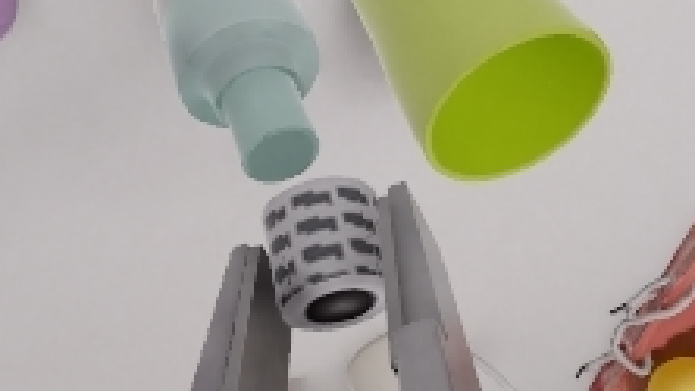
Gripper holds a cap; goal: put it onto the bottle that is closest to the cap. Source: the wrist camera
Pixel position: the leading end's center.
(319, 210)
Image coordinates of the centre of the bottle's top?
(281, 155)
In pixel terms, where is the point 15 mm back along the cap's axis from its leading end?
(332, 270)
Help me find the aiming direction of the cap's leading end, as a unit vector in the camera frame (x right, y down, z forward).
[-0.19, -0.70, 0.69]
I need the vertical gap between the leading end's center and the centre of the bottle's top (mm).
17.7
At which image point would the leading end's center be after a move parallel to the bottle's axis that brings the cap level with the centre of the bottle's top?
(297, 154)
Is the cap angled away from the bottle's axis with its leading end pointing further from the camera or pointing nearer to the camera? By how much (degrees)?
3° nearer
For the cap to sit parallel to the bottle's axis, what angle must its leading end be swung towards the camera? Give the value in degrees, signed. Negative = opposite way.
-3
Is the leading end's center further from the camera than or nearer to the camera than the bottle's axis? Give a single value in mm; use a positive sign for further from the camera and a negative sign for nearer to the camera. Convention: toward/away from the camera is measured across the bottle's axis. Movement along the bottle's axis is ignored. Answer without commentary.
1.9
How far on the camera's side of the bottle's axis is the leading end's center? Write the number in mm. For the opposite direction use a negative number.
-1.9
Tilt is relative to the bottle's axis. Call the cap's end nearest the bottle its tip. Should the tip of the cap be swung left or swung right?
It should be swung left.
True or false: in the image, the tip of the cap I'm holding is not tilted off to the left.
True
